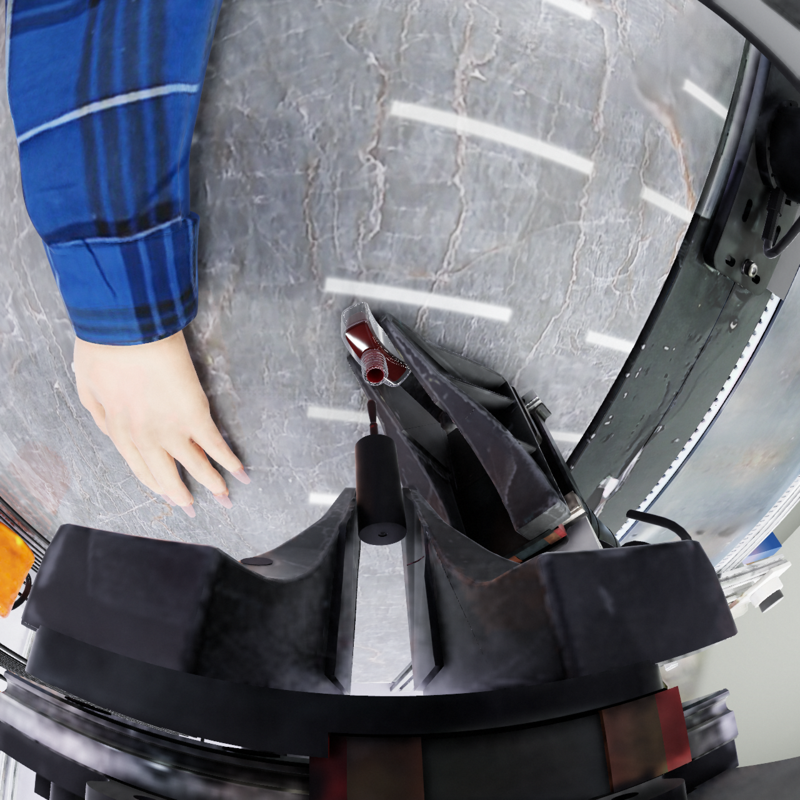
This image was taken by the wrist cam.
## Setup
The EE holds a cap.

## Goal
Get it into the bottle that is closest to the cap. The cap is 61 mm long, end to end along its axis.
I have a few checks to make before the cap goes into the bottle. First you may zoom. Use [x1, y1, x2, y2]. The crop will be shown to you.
[310, 330, 450, 470]
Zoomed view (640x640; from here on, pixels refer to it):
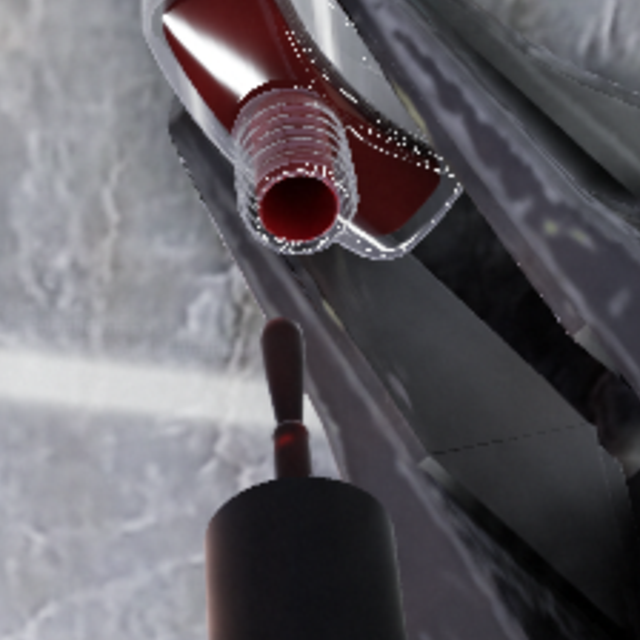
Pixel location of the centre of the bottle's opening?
(298, 208)
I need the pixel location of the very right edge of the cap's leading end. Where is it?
(302, 327)
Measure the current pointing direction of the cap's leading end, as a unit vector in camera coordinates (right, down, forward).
[-0.10, -0.66, 0.74]
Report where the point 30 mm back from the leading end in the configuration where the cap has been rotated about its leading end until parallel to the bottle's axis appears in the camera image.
(295, 561)
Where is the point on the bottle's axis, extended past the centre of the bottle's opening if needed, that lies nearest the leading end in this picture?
(308, 327)
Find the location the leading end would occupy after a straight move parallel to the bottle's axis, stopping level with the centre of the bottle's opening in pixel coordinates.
(273, 210)
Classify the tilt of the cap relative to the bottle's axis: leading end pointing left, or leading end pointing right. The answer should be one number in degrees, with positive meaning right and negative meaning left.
0
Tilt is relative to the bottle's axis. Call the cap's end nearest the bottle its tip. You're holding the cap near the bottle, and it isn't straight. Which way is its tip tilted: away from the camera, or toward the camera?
toward
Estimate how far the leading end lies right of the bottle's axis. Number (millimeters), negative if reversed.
-2.5
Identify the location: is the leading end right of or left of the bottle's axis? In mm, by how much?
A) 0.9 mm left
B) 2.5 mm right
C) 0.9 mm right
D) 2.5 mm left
D
